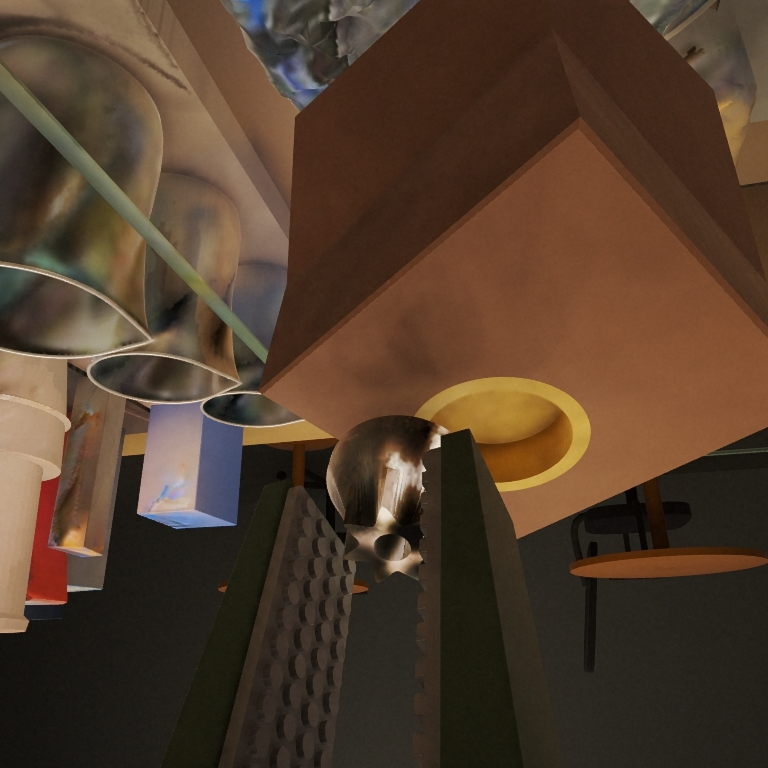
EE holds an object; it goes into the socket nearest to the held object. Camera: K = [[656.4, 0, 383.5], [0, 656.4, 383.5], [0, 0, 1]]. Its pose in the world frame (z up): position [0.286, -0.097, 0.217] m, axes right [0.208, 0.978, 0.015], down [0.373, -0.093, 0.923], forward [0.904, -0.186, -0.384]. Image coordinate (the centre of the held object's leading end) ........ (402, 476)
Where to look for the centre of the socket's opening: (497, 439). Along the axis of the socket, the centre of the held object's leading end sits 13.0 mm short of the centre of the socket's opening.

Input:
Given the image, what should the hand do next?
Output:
Swing the object's rear end 15° to the far side, pivoting on its leading end. Shift the object 18 mm right and 6 mm to the far side. Then slide it straight in.
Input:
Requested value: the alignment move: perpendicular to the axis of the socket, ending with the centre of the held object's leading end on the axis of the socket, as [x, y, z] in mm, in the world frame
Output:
[7.1, 17.5, 2.8]
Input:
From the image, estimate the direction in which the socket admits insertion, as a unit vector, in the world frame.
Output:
[0.37, 0.00, -0.93]
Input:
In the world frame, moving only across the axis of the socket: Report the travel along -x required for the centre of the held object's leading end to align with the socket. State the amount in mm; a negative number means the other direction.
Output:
-7
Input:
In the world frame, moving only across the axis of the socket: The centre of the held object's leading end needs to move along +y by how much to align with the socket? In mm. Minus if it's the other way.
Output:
18
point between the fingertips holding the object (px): (388, 521)
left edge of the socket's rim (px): (424, 440)
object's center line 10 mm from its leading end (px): (396, 513)
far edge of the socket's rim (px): (494, 482)
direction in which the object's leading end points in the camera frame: [0.11, -0.52, 0.85]
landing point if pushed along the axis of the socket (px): (404, 422)
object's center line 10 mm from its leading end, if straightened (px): (399, 523)
